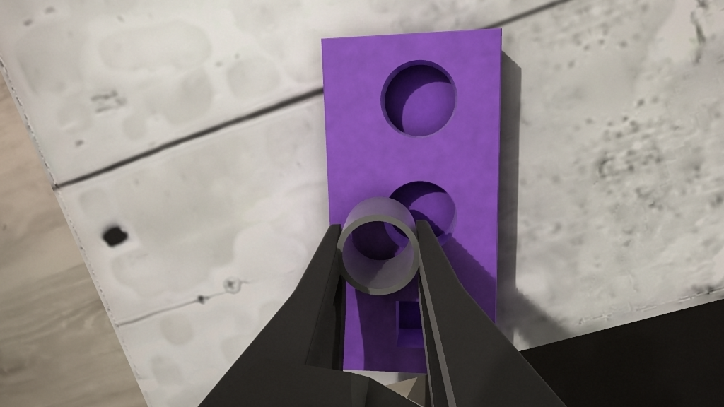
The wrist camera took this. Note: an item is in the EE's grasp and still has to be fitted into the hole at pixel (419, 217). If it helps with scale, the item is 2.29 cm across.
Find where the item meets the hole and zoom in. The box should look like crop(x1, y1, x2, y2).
crop(320, 140, 540, 360)
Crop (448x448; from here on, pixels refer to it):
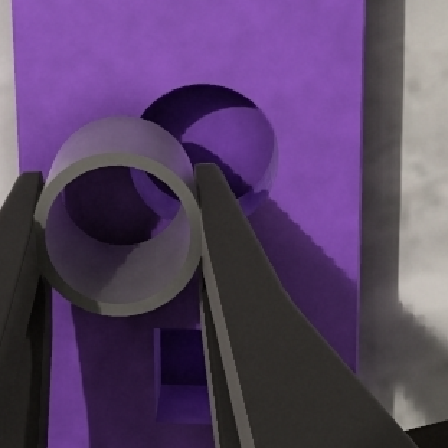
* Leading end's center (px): [121, 187]
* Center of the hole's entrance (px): [202, 157]
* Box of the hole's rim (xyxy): [128, 84, 278, 229]
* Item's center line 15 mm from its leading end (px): [119, 215]
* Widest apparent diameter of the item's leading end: 145 px
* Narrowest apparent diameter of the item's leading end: 139 px
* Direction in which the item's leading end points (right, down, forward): [0.06, -0.21, 0.98]
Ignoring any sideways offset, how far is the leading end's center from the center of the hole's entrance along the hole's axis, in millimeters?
Hard to tell when looking along the axis: about 0 to 9 mm. A side view would settle it.
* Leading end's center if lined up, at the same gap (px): [202, 162]
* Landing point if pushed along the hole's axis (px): [124, 182]
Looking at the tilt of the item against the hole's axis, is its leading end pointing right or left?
Left
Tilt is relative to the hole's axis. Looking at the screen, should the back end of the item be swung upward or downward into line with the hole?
upward
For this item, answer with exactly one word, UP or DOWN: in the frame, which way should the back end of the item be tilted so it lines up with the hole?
UP
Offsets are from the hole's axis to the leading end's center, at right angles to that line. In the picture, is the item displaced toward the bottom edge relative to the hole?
Yes
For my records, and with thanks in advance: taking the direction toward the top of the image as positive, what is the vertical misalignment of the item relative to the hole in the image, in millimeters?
-4.4 mm
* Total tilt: 5°
